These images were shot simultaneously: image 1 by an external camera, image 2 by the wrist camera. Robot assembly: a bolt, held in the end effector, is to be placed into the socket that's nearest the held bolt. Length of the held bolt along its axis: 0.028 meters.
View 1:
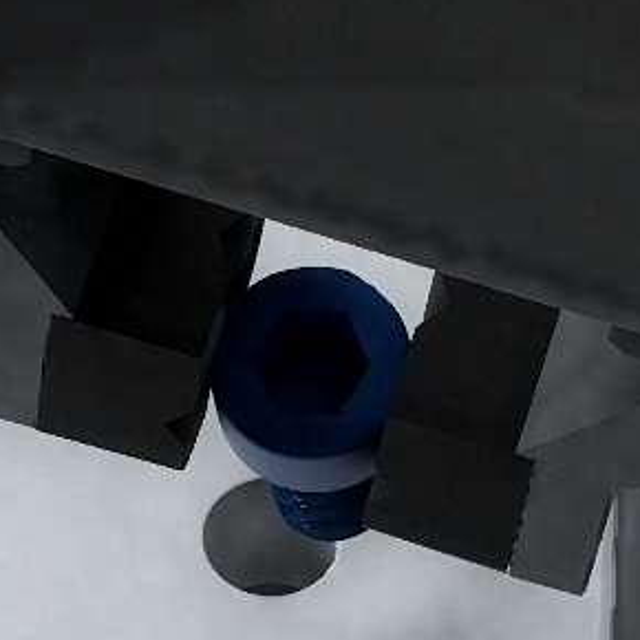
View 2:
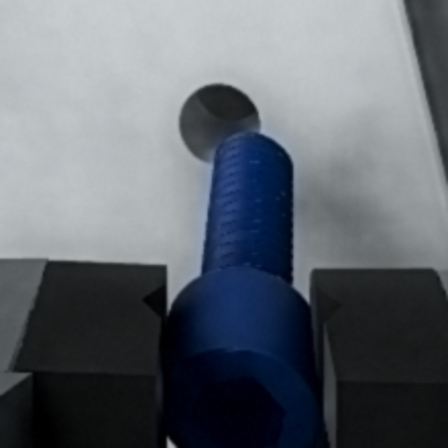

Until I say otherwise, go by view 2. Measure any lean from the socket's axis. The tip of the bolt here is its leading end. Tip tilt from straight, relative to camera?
15° toward the camera.
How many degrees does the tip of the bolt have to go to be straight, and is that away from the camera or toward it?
15°, away from the camera
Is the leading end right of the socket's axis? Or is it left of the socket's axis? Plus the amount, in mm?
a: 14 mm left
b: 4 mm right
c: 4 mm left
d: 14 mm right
b
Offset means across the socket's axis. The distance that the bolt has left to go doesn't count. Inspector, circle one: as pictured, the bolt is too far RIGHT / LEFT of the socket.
Right
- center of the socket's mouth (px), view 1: (271, 536)
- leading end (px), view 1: (332, 483)
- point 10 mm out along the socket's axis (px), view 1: (271, 458)
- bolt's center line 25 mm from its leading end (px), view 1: (312, 376)
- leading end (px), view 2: (253, 163)
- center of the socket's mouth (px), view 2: (220, 125)
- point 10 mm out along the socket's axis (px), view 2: (210, 162)
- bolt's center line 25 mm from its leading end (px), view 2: (240, 377)
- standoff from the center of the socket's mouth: 9 mm
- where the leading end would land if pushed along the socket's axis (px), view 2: (258, 130)
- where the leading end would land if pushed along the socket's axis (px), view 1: (331, 554)
